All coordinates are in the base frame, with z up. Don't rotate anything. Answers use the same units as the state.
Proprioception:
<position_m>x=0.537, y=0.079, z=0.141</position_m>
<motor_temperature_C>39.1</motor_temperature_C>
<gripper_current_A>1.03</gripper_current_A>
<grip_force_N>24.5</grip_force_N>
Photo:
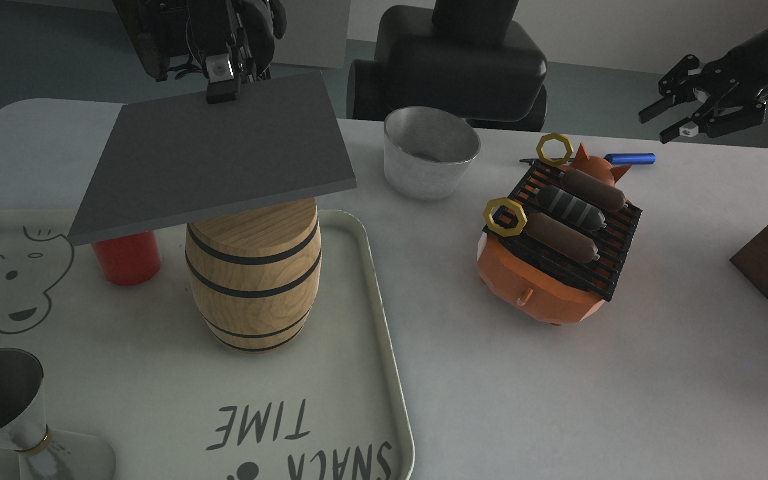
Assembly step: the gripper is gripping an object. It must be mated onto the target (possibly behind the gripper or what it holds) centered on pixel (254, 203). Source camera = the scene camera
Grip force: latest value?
24.5 N

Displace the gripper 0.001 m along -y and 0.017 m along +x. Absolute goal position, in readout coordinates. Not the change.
x=0.554, y=0.078, z=0.141

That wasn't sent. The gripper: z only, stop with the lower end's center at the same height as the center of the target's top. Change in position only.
x=0.000, y=0.000, z=-0.028
